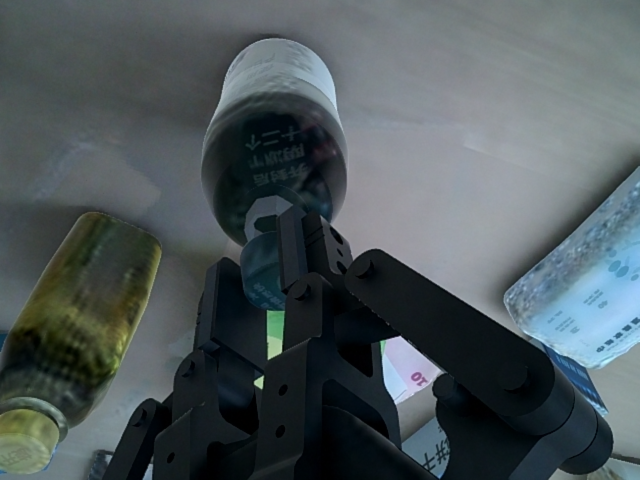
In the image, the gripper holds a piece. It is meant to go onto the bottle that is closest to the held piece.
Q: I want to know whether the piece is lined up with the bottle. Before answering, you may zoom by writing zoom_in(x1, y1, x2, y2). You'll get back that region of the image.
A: zoom_in(210, 140, 370, 300)
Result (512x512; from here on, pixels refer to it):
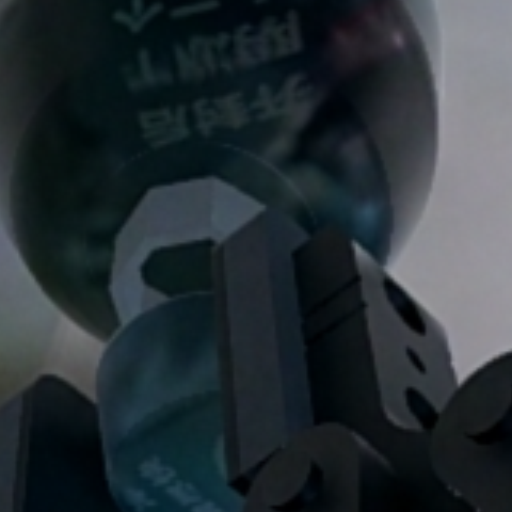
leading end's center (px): (212, 372)
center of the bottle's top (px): (197, 301)
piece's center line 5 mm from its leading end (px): (218, 405)
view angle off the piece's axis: 43.1°
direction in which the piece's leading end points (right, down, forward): [-0.17, -0.65, 0.74]
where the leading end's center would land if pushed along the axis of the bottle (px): (216, 280)
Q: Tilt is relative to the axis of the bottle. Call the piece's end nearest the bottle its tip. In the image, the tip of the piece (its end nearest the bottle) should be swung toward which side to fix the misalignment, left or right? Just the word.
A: right
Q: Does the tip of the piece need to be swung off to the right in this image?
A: Yes.
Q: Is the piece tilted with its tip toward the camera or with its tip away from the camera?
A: It's tilted 8.3° with its tip toward the camera.
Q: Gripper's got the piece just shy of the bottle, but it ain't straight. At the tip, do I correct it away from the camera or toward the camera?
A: Away
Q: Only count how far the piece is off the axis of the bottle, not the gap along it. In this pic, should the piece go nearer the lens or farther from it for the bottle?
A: Farther
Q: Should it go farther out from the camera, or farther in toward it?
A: Farther out from the camera, 2.9 mm.
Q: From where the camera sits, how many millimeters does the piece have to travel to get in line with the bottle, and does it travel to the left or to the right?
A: 2.1 mm, to the left
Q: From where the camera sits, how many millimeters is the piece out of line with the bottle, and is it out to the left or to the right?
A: 2.1 mm, to the right
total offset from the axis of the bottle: 3.6 mm
